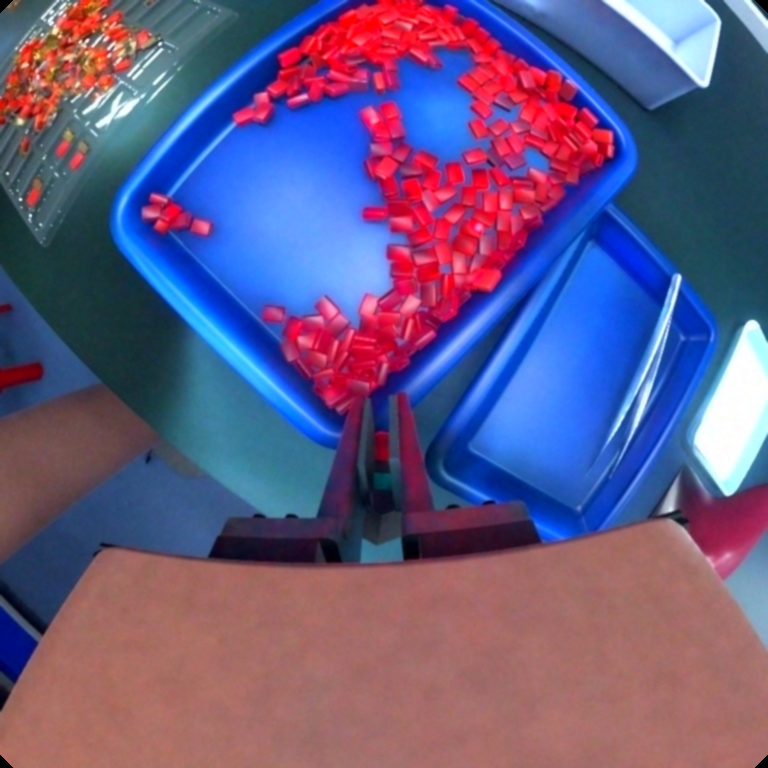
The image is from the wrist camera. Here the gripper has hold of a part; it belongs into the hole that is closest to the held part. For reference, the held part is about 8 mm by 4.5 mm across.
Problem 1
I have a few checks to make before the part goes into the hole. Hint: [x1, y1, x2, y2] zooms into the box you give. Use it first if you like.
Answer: [330, 410, 430, 510]
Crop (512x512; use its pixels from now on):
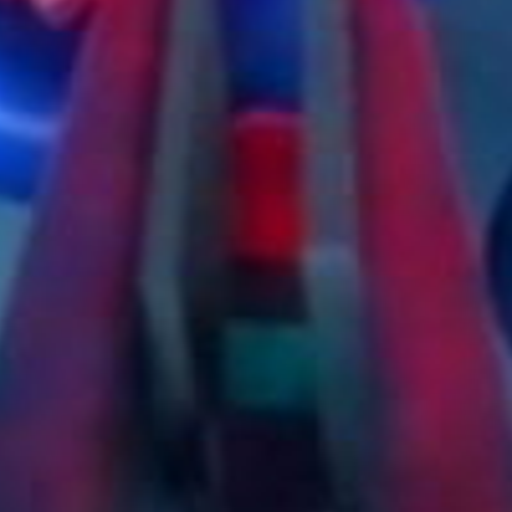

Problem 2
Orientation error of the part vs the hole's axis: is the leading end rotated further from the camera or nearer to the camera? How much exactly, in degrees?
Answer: Nearer, 9 deg

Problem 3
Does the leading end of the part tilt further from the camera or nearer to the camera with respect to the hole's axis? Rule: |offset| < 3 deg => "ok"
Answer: Nearer

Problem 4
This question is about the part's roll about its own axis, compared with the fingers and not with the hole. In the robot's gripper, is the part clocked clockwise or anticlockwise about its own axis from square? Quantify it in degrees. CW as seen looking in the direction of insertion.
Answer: 0 deg

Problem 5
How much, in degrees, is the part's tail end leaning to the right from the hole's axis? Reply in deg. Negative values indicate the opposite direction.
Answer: -2

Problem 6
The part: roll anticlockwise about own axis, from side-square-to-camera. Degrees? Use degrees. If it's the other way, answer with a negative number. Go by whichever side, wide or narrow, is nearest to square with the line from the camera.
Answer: 2

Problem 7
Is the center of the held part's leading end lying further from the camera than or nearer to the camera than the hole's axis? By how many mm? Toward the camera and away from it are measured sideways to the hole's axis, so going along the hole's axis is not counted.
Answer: Further, 5 mm

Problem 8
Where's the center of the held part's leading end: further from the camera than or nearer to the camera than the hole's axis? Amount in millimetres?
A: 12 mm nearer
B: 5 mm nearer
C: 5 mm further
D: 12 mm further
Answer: C
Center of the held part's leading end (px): (271, 245)
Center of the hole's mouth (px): (267, 363)
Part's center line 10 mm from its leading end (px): (282, 138)
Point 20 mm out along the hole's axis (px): (295, 174)
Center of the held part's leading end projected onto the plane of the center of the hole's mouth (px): (260, 322)
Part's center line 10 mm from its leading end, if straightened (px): (284, 149)
